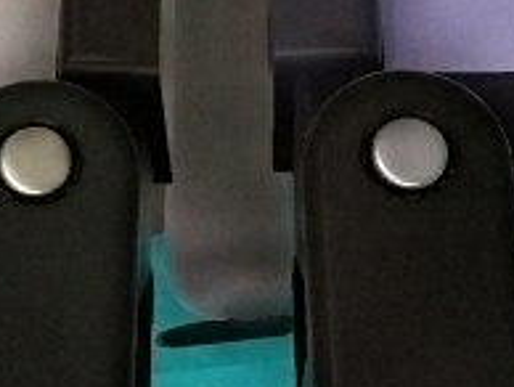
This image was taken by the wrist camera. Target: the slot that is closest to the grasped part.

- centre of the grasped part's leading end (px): [233, 315]
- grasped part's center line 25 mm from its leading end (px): [227, 194]
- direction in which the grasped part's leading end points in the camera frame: [0.13, 0.67, 0.73]
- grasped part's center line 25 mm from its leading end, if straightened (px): [167, 214]
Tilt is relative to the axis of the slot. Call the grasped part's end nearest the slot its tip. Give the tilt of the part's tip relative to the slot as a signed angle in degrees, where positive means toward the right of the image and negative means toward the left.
-15.2°
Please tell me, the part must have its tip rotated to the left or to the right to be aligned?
To the right.
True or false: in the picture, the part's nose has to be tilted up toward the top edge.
True
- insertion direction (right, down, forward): [0.39, 0.58, 0.71]
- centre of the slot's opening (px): [226, 329]
